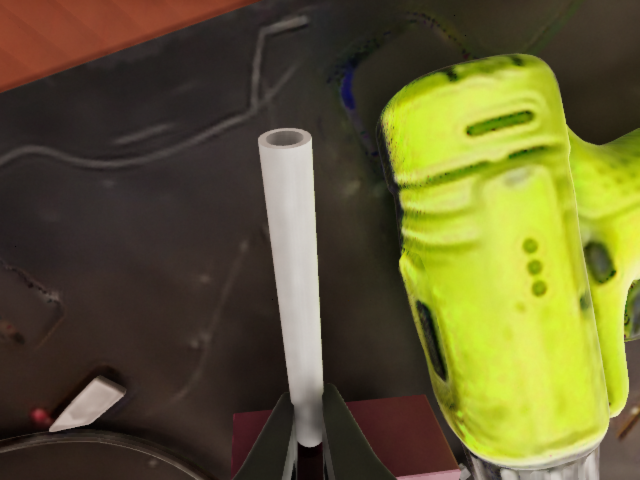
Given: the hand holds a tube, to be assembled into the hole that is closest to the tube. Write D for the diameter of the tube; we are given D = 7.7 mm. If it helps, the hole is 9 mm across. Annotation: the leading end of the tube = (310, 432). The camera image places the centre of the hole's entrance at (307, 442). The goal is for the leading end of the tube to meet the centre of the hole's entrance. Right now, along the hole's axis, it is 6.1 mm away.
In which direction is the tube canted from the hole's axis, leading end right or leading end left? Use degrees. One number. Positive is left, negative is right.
-3
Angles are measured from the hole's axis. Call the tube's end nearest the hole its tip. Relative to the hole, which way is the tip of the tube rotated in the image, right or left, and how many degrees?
Right, 3 degrees
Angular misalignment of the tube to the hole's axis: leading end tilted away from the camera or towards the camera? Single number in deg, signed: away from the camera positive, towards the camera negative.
+9
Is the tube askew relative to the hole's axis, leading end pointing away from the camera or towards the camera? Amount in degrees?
9° away
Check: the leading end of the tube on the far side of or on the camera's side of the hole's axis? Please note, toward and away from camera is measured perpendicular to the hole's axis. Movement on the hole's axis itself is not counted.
Camera's side
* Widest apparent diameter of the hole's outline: 34 px
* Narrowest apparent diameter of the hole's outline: 30 px
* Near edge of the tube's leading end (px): (310, 447)
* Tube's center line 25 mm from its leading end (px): (304, 371)
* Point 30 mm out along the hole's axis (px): (308, 356)
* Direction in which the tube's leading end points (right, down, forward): [0.03, 0.81, 0.59]
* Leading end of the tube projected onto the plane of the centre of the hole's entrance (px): (310, 448)
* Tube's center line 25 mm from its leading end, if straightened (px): (311, 357)
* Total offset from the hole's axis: 1.8 mm
